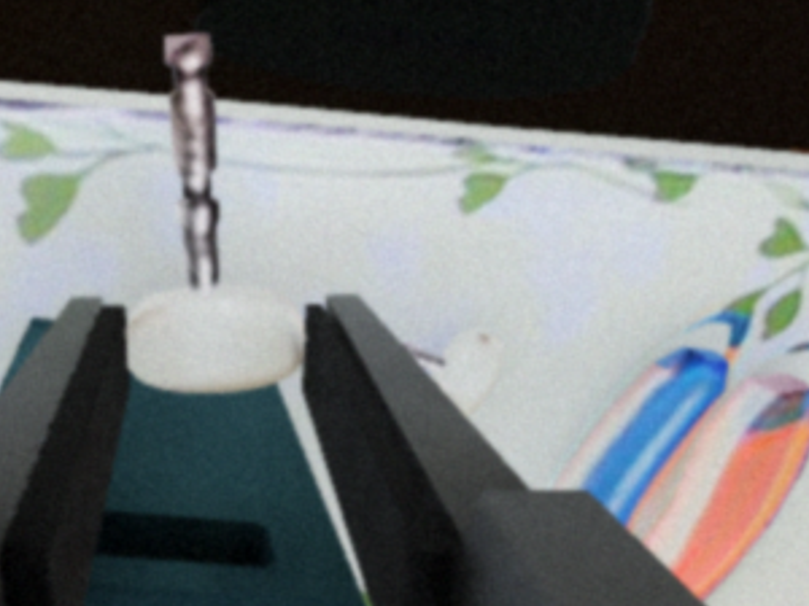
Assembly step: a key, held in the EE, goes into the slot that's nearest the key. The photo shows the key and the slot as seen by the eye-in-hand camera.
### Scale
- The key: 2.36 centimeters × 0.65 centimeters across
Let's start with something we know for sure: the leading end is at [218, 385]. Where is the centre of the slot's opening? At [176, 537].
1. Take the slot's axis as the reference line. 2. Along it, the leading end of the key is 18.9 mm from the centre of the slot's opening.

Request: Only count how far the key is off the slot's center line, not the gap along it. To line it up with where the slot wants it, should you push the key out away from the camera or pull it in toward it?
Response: Pull in

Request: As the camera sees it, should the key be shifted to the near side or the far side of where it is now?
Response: the near side

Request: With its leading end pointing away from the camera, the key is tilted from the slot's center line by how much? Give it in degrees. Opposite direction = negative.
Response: 3

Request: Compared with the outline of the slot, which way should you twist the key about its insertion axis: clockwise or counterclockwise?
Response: Twist it counterclockwise.

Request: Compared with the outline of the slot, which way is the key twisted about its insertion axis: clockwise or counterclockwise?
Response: It's twisted clockwise.

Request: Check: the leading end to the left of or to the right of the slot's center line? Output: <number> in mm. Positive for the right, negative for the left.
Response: 1.9

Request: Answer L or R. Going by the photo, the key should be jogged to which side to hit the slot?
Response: L

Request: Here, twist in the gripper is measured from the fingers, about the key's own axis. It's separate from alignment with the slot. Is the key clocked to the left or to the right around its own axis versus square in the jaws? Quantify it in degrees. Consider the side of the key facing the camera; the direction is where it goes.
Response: 0 degrees

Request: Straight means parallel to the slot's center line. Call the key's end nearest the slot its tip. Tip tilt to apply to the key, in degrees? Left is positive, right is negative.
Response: +12°
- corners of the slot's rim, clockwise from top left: [82, 508], [266, 523], [277, 568], [75, 553]
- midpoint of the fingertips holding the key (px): [214, 346]
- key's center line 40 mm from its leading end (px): [197, 71]
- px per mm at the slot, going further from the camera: 5.1
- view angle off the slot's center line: 51 degrees
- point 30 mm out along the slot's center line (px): [212, 329]
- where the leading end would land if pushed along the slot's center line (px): [197, 501]
